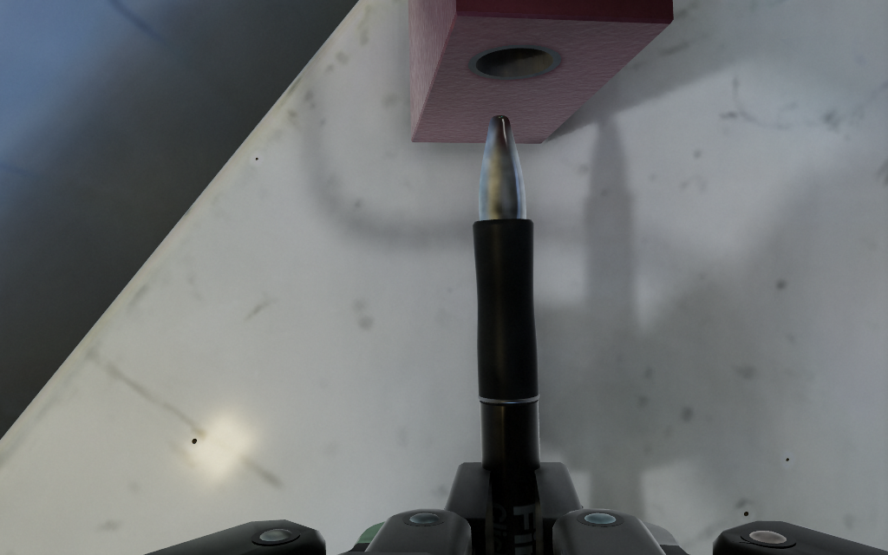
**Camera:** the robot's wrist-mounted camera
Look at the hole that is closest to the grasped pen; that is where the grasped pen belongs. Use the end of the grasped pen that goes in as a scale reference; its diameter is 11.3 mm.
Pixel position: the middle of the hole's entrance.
(514, 63)
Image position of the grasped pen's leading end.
(499, 116)
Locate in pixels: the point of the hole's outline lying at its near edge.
(514, 48)
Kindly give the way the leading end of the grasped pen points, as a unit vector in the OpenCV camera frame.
[-0.04, -1.00, -0.01]
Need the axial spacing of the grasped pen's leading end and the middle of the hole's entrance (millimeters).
8 mm
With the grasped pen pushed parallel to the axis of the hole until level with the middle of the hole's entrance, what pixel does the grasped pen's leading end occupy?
(497, 72)
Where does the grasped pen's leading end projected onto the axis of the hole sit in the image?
(515, 109)
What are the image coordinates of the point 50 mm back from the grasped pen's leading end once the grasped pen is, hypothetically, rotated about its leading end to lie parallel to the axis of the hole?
(507, 392)
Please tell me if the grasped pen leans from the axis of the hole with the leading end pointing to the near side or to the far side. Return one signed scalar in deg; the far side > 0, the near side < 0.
-4
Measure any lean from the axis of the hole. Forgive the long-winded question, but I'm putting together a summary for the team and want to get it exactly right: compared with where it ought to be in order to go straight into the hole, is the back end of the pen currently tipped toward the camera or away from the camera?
Away
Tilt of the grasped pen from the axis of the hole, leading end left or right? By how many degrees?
Left, 1°
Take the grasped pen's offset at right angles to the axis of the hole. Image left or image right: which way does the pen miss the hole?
Image left
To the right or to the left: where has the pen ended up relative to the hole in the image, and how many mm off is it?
To the left, 3 mm
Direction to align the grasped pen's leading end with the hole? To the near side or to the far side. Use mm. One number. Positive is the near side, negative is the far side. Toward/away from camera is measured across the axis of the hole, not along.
4
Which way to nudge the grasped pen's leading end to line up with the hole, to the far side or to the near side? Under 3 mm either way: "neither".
Near side
